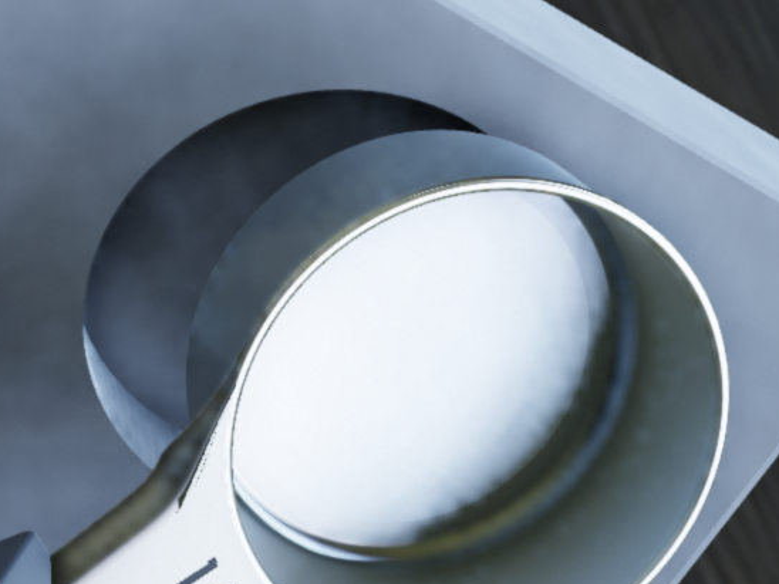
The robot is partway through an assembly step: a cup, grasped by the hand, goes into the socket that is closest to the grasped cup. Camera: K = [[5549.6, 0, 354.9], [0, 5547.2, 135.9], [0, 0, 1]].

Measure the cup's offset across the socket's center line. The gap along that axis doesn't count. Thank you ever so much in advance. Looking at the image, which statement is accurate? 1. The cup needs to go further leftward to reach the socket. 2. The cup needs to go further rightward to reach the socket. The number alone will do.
1

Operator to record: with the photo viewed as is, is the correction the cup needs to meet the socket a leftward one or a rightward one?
Leftward

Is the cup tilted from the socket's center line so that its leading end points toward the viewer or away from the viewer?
away

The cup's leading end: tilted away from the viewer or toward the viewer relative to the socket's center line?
away

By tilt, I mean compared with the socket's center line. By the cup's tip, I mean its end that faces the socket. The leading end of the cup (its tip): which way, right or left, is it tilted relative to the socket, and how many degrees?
Left, 11°

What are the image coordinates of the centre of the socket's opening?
(328, 311)

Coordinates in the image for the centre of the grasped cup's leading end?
(409, 347)

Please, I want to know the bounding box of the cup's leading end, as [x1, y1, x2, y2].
[184, 126, 629, 562]

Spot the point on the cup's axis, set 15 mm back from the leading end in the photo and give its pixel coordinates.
(449, 396)

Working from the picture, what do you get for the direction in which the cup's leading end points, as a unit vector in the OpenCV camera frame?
[-0.30, -0.33, 0.89]

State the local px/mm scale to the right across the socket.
8.5

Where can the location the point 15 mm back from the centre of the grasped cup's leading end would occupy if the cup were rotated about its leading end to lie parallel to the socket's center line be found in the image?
(427, 409)

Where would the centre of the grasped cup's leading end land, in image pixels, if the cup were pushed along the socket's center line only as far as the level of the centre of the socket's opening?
(394, 298)

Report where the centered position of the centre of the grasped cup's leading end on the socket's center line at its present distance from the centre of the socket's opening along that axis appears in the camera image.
(341, 360)

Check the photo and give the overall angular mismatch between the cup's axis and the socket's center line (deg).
11
